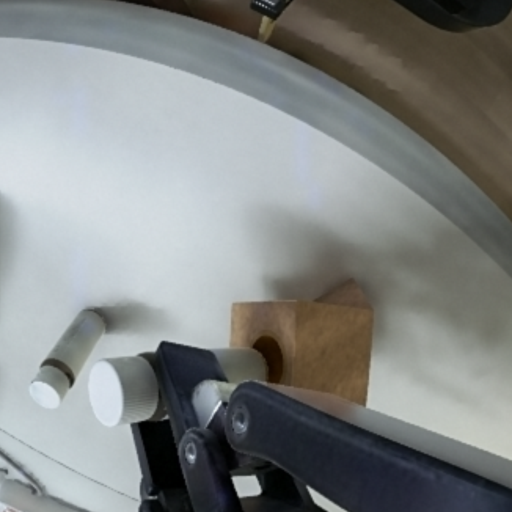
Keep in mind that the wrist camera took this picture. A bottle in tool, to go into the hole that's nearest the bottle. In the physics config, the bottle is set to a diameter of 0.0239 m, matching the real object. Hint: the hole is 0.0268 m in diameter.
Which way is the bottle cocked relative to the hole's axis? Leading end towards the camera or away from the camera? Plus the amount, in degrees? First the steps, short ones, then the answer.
If it were straight, the bottle would be seen about 56° from end-on
It's seen about 35° from end-on
Its rear end leans 56 - 35 = 21° towards the camera, so its leading end points away from the camera
Final answer: Away, 21 degrees
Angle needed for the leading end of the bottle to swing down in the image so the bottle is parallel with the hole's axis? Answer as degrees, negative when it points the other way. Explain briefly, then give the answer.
Leading end at (248, 372)
50 mm back along its center line: (169, 383)
If it were straight, that would be at (145, 377)
The difference has a component of 6.6 px down in the image
At about 2.63 px/mm, that's 6.6 / 2.63 = 2.5 mm
Its rear end leans asin(2.5 / 50) = 3° that way, so its leading end points up in the image
Final answer: +3
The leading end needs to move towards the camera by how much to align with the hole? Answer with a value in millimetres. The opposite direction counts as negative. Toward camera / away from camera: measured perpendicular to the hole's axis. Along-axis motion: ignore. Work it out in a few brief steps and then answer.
Leading end at (248, 372), hole at (265, 363)
Gap along the axis ≈ 6.2 mm
Pushed straight in, it lands at (259, 371)
Its miss has a component of 6.3 px away from the camera
Scale that way ≈ 1.23 px/mm
Offset = 6.3 / 1.23 = 5.1 mm
Final answer: +5.1
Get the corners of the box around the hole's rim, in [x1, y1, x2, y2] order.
[249, 335, 283, 391]
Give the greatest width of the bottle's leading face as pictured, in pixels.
49 px
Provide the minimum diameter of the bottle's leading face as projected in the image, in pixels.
40 px
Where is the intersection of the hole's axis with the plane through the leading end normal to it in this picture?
(254, 363)
